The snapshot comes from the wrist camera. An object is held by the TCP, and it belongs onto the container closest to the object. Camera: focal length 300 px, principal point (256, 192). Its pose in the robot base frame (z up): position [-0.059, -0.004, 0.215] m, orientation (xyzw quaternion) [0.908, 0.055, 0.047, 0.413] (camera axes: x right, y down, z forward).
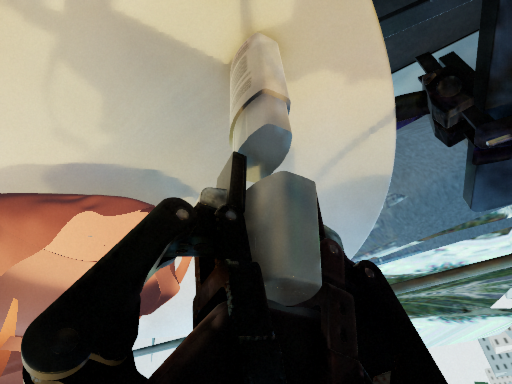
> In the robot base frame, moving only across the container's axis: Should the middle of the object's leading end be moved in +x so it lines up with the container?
No
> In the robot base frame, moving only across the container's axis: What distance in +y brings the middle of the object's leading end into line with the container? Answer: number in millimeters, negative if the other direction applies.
+2
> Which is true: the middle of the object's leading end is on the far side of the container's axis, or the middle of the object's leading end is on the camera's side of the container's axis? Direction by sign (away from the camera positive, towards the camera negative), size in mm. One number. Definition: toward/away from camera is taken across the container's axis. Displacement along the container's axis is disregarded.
+3
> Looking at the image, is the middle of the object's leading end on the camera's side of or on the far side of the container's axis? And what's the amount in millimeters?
Far side, 3 mm
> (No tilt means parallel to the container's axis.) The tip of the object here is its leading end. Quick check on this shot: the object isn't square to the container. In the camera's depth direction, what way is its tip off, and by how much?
Toward the camera, 7°
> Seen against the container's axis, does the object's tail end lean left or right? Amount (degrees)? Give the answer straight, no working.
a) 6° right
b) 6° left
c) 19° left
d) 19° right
b
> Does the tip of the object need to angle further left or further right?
Further left
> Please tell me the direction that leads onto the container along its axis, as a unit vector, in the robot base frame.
[0.00, 0.00, -1.00]
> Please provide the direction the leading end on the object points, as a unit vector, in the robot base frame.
[0.07, 0.13, -0.99]
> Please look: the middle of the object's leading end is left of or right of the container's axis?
Right
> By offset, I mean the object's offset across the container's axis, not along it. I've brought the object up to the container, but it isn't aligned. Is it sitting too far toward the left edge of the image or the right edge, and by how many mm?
The right edge, 4 mm
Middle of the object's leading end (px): (272, 200)
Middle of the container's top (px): (260, 156)
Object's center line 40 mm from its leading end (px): (270, 288)
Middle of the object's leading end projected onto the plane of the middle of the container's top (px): (268, 159)
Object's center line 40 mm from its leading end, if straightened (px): (281, 283)
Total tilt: 9°
